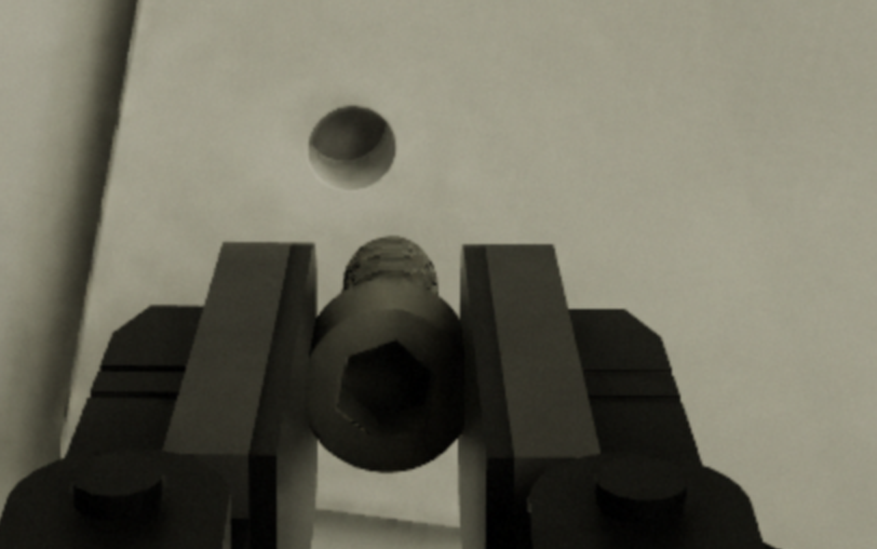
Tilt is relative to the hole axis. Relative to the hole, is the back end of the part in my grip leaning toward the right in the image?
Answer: No
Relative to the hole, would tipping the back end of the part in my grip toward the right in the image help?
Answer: Yes
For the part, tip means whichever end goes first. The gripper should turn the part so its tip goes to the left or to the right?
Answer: So the tip goes to the left.
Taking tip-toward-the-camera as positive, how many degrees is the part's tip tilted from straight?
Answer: -7 degrees
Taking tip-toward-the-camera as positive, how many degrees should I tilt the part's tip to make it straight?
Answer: 7 degrees
